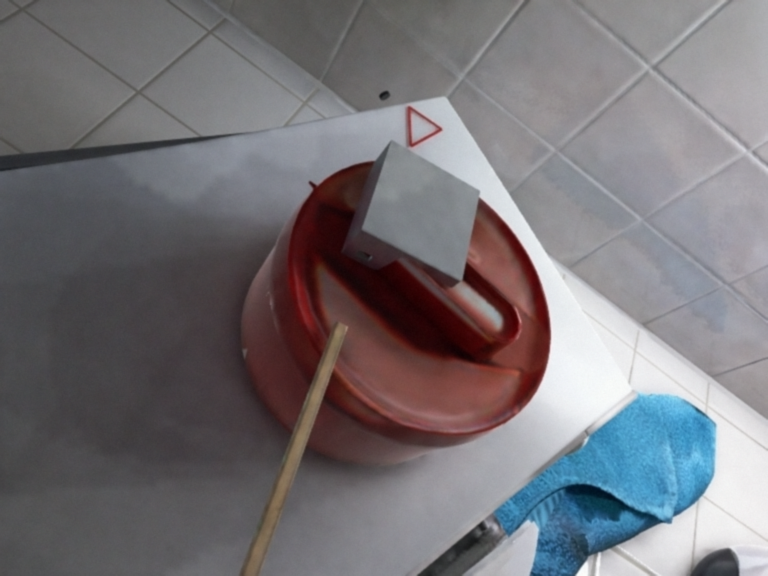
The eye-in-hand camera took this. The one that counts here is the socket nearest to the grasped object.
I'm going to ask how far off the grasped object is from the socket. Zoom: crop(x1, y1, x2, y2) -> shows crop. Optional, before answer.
crop(240, 200, 490, 450)
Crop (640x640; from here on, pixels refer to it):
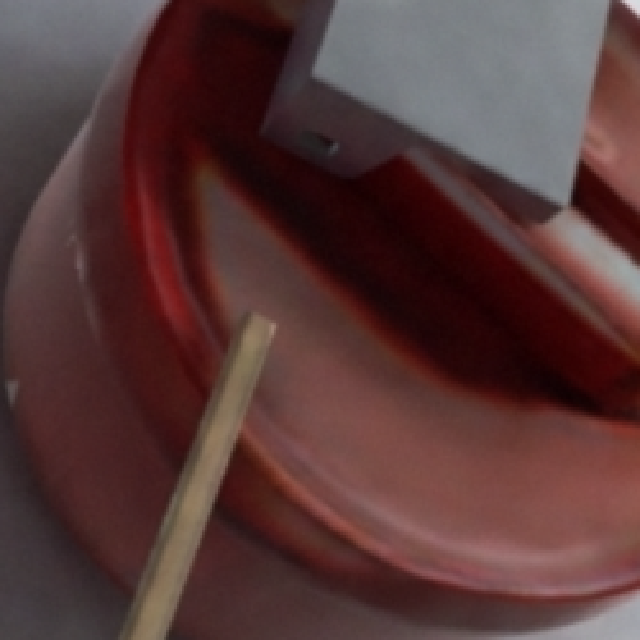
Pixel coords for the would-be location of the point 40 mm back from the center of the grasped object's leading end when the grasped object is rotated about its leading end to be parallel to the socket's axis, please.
[169, 596]
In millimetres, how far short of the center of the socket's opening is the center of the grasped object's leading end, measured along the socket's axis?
32.7 mm
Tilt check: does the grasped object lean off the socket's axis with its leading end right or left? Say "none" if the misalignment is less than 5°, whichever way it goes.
none
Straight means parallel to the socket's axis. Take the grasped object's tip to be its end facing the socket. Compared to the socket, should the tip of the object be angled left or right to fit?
Left.
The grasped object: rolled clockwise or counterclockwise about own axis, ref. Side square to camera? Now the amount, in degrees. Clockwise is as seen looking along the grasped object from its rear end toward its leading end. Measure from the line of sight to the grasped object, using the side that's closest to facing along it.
Can't tell exactly from this view: somewhere between 40.0° clockwise and 6.0° clockwise. I'd look again from closer, or from another side.
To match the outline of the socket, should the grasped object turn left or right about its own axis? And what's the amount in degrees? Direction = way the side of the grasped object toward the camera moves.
Hard to tell from this view: probably between 5.0° left and 28.0° right. I'd look again from closer, or from another side.
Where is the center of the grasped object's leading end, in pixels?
[258, 322]
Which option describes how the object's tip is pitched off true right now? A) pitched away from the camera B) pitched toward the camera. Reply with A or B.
A
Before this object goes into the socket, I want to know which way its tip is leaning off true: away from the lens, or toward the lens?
Away from the lens
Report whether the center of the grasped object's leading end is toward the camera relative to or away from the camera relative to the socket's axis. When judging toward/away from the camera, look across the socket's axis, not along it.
Toward
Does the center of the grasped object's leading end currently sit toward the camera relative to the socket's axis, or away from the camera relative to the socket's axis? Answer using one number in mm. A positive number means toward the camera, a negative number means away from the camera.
1.8
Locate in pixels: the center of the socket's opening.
[316, 143]
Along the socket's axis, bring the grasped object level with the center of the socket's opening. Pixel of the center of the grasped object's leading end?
[318, 136]
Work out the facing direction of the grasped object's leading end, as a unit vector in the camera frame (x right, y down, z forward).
[0.24, -0.74, 0.63]
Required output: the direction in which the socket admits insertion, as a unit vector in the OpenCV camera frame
[0.23, -0.80, 0.55]
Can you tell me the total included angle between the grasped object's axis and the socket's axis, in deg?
5.7°
